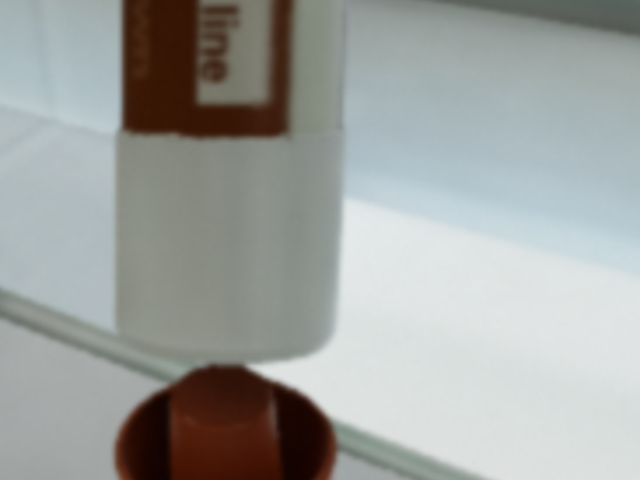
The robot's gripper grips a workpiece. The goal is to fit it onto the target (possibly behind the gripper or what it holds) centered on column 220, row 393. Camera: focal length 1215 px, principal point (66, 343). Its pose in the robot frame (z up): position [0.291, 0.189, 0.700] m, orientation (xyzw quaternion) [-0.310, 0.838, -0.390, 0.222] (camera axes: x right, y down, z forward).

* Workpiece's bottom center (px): (224, 337)
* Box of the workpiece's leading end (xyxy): [114, 312, 335, 367]
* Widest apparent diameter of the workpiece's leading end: 221 px
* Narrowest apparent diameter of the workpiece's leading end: 55 px
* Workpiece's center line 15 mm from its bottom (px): (228, 150)
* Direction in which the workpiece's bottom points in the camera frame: [0.01, 0.97, 0.25]
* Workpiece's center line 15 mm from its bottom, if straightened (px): (214, 175)
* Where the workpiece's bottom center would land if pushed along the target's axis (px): (227, 382)
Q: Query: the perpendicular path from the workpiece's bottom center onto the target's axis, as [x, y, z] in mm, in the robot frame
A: [-0.4, 1.5, 0.0]
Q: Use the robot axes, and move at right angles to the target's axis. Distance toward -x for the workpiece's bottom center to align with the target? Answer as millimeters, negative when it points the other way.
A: 0
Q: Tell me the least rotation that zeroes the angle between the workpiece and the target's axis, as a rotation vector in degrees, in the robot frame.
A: [-20, -11, 0]
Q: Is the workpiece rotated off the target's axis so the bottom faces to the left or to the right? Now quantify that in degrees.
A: 5° left
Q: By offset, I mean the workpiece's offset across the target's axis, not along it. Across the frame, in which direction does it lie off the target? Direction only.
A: right
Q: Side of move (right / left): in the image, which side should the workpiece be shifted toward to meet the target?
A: Left
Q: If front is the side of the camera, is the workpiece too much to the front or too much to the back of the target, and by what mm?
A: Too much to the back, 1 mm.
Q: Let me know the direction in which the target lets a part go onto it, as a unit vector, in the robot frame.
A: [0.00, 0.00, -1.00]
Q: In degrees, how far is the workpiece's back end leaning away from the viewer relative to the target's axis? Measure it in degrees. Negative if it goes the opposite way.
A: 23
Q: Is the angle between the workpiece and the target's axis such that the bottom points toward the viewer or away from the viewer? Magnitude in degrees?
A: 23° toward
